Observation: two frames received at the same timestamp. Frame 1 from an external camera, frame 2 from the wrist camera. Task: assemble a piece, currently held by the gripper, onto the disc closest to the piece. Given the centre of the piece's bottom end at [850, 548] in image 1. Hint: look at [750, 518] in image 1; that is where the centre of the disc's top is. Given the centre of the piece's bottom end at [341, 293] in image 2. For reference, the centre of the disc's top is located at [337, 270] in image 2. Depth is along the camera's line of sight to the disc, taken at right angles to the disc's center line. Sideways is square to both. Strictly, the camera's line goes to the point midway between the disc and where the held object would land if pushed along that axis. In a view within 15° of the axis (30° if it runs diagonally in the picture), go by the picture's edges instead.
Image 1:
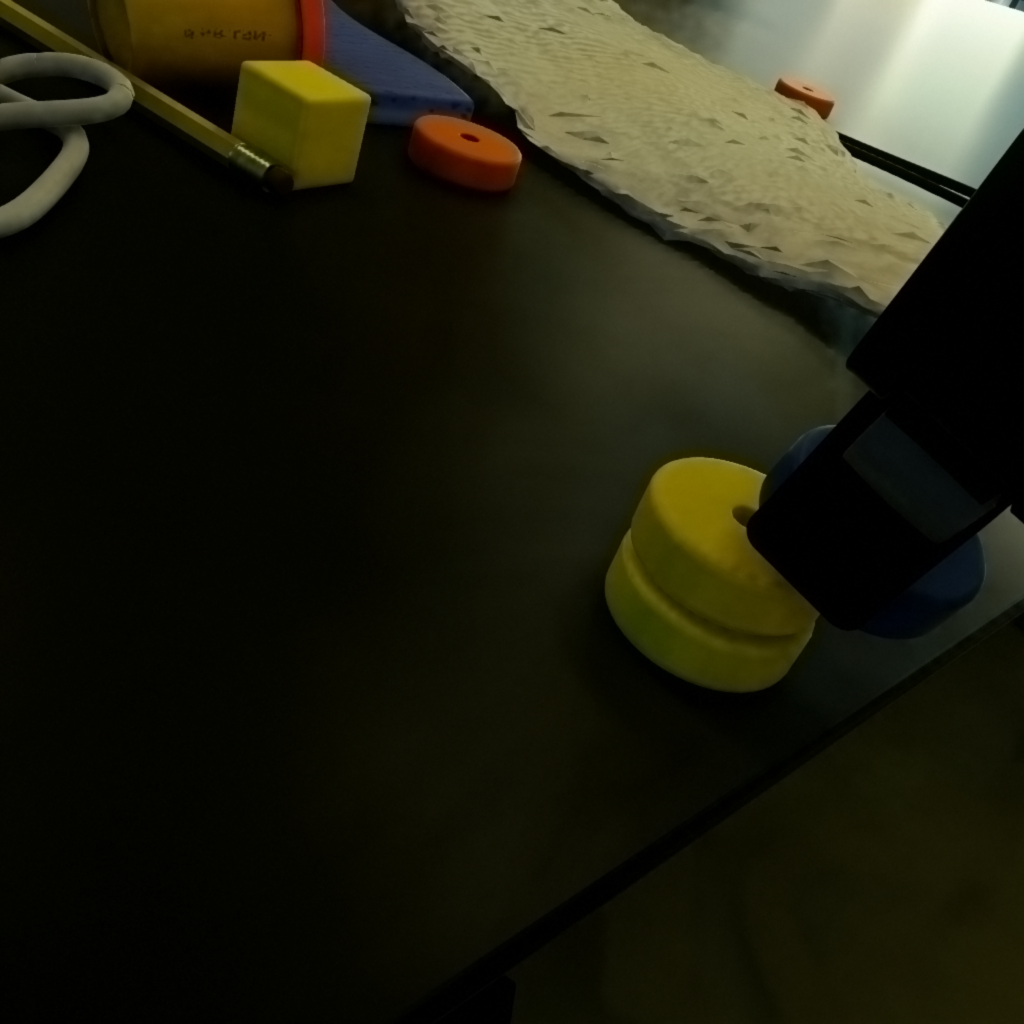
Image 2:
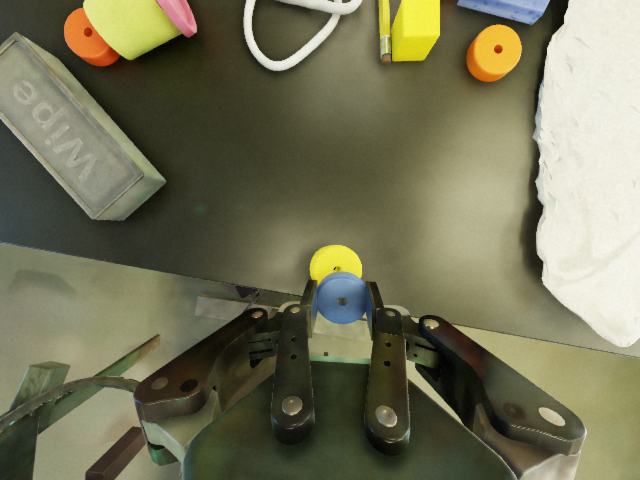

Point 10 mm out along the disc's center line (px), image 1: [777, 472]
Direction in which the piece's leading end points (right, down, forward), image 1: [-0.39, 0.60, 0.70]
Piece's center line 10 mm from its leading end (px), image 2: [341, 300]
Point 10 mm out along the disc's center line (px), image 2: [338, 273]
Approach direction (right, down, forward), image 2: [-0.01, -0.05, 1.00]
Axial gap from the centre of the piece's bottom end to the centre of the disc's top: 4 mm
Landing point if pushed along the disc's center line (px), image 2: [341, 292]
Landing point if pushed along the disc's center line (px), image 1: [837, 567]

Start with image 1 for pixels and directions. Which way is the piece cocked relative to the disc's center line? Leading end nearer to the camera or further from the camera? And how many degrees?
Further, 7.4 degrees

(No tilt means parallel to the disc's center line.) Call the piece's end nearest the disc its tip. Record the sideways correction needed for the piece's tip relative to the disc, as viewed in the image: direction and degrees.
Right, 10.7°

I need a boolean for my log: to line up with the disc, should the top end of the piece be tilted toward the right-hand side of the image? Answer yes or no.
no

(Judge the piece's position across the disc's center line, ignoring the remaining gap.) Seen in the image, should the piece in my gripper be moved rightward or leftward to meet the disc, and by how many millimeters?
Leftward, 16 mm

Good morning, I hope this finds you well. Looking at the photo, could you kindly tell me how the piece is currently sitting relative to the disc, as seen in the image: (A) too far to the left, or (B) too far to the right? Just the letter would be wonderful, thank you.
B

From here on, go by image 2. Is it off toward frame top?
No
